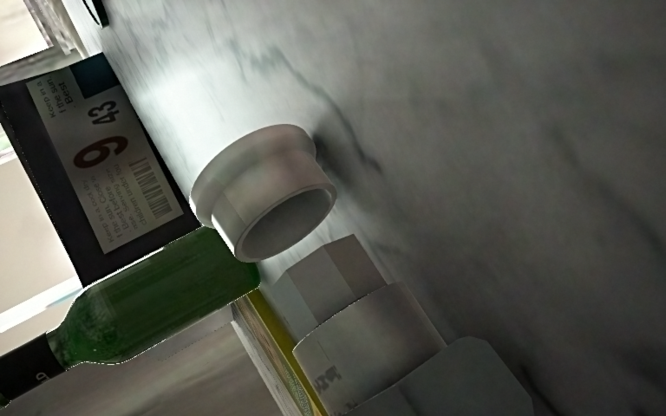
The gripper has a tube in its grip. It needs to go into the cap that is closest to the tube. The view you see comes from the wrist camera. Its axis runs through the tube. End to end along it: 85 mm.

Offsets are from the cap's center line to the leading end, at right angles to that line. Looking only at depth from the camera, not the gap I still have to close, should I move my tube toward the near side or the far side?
Toward the far side.
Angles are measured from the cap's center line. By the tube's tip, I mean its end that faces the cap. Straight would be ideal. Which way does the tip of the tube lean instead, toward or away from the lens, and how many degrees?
Toward the lens, 4°
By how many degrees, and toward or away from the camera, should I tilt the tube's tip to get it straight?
4 degrees, away from the camera.
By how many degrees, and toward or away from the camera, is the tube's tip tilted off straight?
4 degrees, toward the camera.
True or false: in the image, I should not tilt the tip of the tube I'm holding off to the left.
False
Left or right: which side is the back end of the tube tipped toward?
Left
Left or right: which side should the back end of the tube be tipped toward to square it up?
Right
